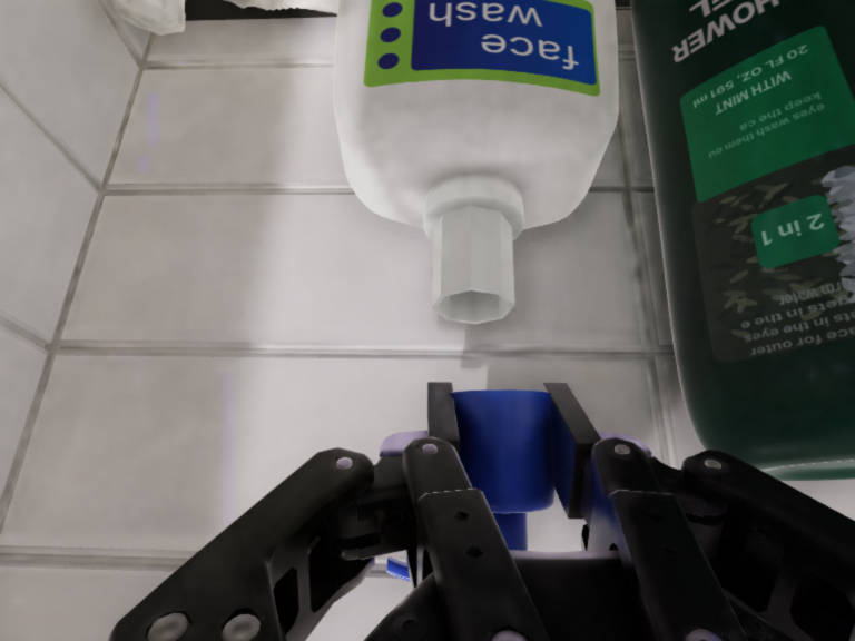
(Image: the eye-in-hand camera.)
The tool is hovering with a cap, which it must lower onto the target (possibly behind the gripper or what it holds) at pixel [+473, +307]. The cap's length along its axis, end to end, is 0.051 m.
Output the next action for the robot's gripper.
Swing the cap's back end 13° nearer to the camera, pivoting on its leading end. Move the cap 0.0072 m to the left and 0.0028 m nearer to the camera. Then slide it straight on.
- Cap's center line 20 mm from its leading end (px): [500, 465]
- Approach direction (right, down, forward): [0.03, -0.91, 0.41]
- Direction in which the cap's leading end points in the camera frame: [0.00, -0.98, 0.19]
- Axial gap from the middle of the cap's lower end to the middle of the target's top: 0.0264 m
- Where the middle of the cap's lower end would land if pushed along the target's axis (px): [496, 310]
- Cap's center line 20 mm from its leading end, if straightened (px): [500, 463]
